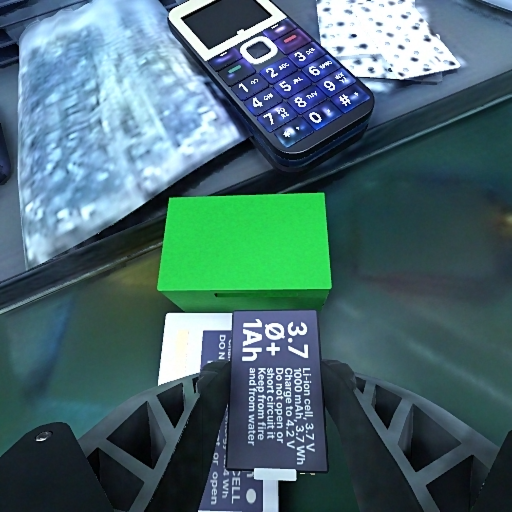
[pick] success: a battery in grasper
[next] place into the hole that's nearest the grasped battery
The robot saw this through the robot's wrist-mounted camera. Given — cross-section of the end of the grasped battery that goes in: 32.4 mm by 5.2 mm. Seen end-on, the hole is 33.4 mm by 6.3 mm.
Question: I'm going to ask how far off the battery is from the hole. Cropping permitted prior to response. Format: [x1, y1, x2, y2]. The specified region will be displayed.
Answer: [120, 212, 420, 512]
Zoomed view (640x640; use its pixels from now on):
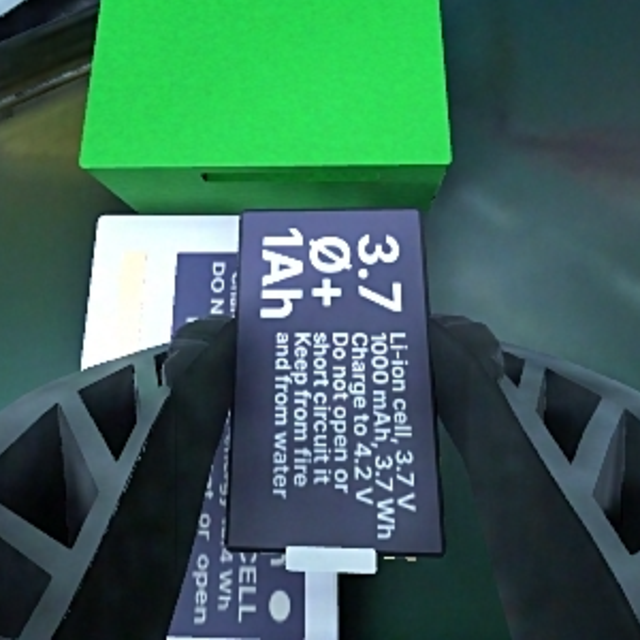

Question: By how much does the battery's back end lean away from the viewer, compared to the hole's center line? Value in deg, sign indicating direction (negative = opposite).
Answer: -3.3

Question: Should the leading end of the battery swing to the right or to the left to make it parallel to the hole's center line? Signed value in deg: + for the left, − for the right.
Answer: 0.0

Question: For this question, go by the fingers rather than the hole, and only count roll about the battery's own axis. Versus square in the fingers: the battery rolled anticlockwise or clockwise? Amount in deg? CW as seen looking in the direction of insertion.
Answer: Anticlockwise, 1.5 degrees

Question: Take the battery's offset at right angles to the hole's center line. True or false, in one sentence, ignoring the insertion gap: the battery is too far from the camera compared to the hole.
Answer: False, it is not too far from the camera.

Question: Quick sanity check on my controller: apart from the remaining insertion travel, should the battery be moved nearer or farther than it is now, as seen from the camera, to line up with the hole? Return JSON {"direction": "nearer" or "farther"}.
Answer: {"direction": "farther"}
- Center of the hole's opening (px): (289, 177)
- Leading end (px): (330, 210)
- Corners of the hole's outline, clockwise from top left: (199, 173), (378, 171), (377, 180), (205, 182)
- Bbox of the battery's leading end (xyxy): [238, 204, 423, 215]
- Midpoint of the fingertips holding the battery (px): (332, 360)
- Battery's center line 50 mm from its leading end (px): (334, 539)
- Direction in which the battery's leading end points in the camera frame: [0.01, -0.90, 0.44]
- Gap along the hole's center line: 7.4 mm
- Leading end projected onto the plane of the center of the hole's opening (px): (330, 170)
